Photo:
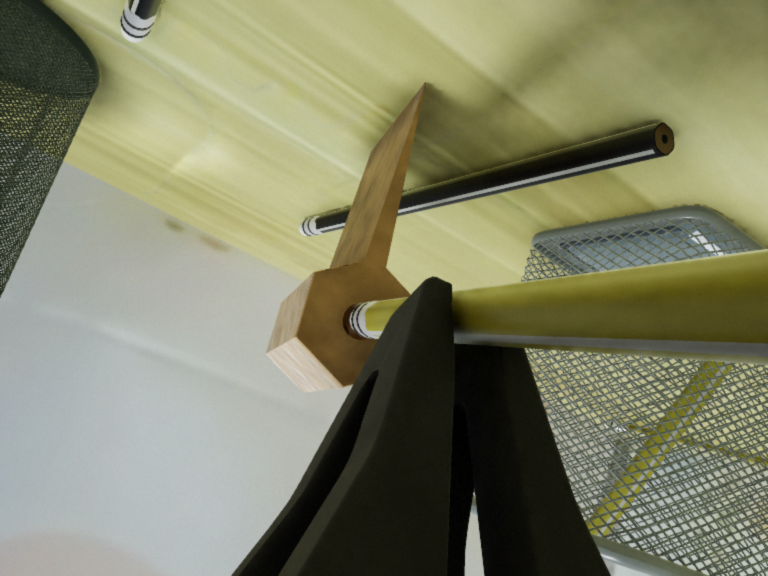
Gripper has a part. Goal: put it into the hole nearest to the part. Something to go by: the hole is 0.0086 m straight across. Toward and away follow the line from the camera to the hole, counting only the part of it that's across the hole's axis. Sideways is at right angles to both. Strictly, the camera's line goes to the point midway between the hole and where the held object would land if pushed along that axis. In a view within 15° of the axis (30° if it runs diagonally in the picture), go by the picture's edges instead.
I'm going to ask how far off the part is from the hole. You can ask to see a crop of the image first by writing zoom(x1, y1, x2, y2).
zoom(310, 290, 410, 390)
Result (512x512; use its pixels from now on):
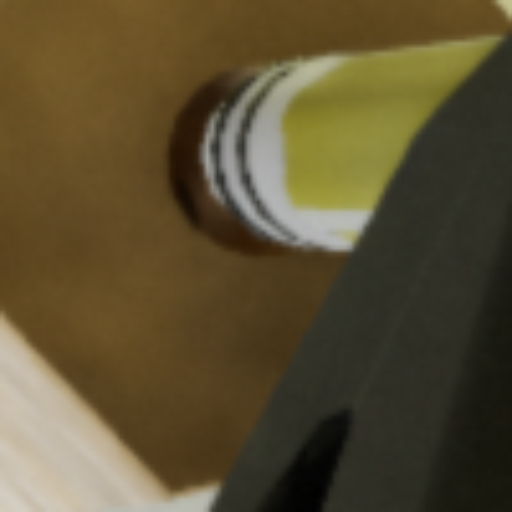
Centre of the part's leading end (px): [273, 154]
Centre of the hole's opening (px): [261, 161]
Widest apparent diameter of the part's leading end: 148 px
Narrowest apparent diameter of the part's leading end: 142 px
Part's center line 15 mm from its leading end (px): [356, 151]
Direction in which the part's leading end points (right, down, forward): [-0.25, 0.05, 0.97]
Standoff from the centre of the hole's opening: 2.1 mm
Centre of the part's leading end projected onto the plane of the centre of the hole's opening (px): [261, 159]
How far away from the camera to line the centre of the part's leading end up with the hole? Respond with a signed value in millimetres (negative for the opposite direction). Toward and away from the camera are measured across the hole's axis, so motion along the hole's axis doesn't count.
0.0
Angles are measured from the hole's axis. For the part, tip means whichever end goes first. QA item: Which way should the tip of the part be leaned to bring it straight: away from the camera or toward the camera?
The tip should be leaned 4.2° toward the camera.
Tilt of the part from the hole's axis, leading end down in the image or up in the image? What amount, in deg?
Up, 5.0 degrees
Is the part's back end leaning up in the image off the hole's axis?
No
